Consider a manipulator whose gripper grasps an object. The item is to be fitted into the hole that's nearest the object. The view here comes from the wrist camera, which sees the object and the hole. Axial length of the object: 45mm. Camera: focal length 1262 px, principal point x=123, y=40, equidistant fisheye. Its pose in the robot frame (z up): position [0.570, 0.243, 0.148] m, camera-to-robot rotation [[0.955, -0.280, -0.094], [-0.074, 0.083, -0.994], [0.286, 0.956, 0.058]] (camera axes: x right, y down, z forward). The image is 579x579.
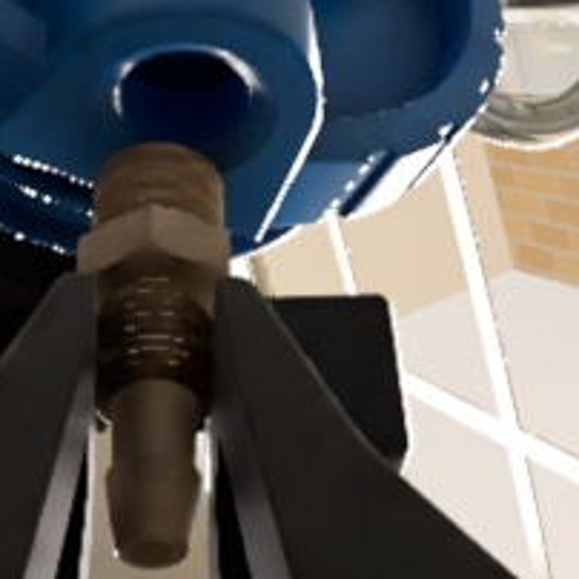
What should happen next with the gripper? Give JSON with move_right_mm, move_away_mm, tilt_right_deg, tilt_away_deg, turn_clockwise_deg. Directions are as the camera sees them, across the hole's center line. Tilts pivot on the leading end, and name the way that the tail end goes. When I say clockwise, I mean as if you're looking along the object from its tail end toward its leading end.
{"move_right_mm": 2.4, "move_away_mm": -9.1, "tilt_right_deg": 0, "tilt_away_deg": 7, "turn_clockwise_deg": 0}
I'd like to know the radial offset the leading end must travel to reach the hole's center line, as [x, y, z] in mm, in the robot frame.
[4.6, 5.3, -6.2]
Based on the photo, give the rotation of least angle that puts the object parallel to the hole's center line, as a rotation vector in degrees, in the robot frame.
[6, 0, 2]
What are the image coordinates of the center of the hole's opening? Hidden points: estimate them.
x=182, y=114
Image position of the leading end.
x=158, y=187
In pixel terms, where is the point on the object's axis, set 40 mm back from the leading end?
x=152, y=507
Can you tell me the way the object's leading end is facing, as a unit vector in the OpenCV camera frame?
[0.03, -0.57, 0.82]
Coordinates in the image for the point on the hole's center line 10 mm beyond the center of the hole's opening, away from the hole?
x=182, y=189
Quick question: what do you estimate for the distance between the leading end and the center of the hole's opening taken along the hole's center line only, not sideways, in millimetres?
2 mm
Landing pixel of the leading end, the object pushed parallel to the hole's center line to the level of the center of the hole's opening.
x=158, y=175
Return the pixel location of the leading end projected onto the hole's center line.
x=182, y=126
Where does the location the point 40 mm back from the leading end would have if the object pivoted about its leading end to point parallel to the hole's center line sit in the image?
x=150, y=534
